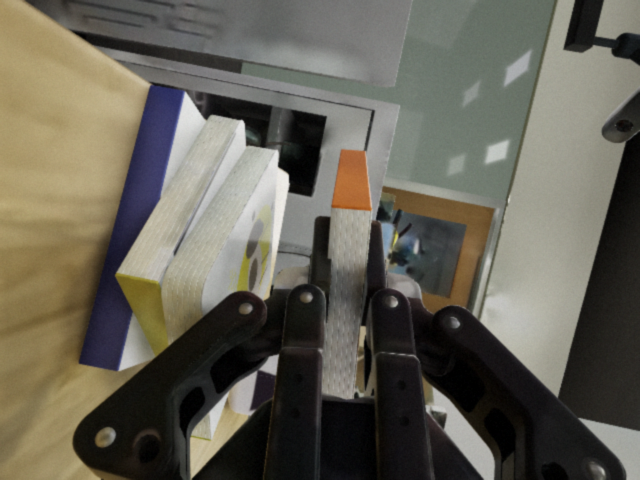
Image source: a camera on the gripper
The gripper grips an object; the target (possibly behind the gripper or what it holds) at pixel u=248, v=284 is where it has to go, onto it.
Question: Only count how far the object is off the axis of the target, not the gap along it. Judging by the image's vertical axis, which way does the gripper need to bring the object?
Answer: Down

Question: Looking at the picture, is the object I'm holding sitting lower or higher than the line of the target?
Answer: higher

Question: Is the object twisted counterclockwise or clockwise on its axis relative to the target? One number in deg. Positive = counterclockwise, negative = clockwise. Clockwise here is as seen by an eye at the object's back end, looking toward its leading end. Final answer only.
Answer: -15.0

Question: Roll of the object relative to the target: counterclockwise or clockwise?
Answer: Clockwise

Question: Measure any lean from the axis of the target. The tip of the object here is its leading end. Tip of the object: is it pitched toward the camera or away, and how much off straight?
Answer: Away, 1.5°

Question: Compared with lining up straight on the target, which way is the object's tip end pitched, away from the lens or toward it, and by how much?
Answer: Away from the lens, 1.5°

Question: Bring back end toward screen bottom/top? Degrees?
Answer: Toward screen bottom, 6.3°

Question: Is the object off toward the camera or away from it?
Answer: away

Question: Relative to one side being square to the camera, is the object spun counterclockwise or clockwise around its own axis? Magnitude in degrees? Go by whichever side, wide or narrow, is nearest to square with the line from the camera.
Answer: 25.7° counterclockwise
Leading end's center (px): x=329, y=260
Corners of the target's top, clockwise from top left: x=279, y=144, x=270, y=279, x=213, y=441, x=202, y=293
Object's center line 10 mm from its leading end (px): x=349, y=262
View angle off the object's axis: 88.3°
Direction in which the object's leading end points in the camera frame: [-1.00, -0.07, 0.05]
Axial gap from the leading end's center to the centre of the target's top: 33.2 mm
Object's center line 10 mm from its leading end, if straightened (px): x=349, y=264
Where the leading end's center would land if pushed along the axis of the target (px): x=262, y=247
